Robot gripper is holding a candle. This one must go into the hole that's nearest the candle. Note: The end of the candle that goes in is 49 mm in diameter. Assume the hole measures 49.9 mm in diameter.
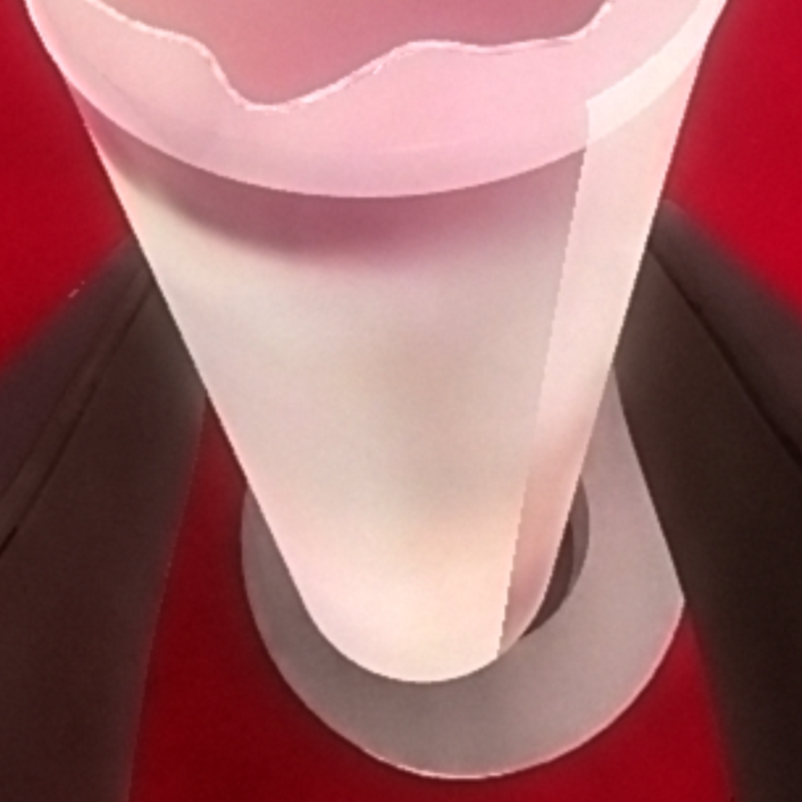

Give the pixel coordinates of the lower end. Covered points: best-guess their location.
[423, 541]

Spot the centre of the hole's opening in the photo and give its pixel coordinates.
[467, 514]

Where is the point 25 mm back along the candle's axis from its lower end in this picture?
[420, 498]

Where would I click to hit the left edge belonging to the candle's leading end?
[293, 541]

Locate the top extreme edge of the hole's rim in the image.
[466, 394]

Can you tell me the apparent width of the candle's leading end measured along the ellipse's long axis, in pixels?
265

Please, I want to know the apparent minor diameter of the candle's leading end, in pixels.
255

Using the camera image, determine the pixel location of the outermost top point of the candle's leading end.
[425, 417]

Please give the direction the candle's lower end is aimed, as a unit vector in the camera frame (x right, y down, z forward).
[-0.01, 0.59, 0.81]

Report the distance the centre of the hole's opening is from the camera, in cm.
22.3 cm

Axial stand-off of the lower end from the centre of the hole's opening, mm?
Hard to tell from nearly end-on: roughly 0 to 16 mm. A look from the side would settle it.

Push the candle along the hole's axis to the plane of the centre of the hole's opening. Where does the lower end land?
[423, 553]

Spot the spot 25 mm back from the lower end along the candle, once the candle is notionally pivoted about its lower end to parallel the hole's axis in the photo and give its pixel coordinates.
[422, 510]

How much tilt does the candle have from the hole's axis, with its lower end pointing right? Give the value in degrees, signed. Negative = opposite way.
+0.8

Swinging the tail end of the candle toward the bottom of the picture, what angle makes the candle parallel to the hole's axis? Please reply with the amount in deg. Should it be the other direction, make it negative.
+4.8

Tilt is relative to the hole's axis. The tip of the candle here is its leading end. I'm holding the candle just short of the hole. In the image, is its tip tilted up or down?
Down

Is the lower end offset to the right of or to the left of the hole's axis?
left

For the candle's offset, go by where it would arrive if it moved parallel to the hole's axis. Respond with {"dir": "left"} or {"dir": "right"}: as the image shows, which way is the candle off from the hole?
{"dir": "left"}

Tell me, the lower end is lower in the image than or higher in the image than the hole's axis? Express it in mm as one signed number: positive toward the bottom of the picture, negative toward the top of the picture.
+7.4

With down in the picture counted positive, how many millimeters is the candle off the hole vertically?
7.4 mm
